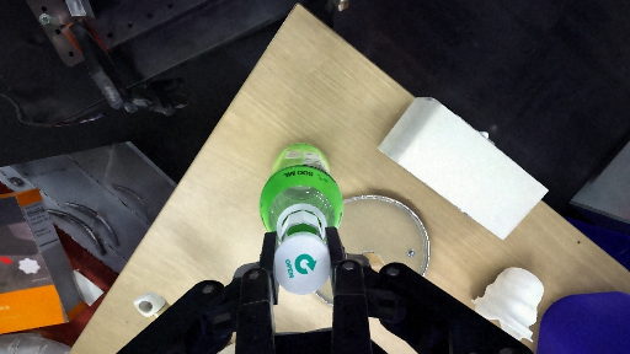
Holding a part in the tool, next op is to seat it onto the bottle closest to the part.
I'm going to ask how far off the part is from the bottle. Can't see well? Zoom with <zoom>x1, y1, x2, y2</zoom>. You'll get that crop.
<zoom>230, 160, 360, 290</zoom>
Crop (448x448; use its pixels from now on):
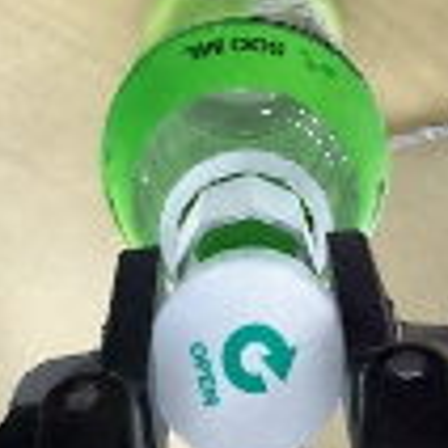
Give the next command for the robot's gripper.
Tilt the part's back end 20° away from the camera, pivoting on its leading end. Move the part 7 mm towards the camera. Then guide it straight on.
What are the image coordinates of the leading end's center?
[250, 338]
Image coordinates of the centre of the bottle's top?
[247, 276]
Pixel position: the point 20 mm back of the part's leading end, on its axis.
[248, 359]
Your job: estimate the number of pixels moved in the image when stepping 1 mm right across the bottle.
5.8
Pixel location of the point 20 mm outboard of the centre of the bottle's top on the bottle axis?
[248, 333]
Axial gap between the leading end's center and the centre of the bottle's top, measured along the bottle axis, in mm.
9 mm
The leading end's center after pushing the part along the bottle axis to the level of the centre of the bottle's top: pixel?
[250, 312]
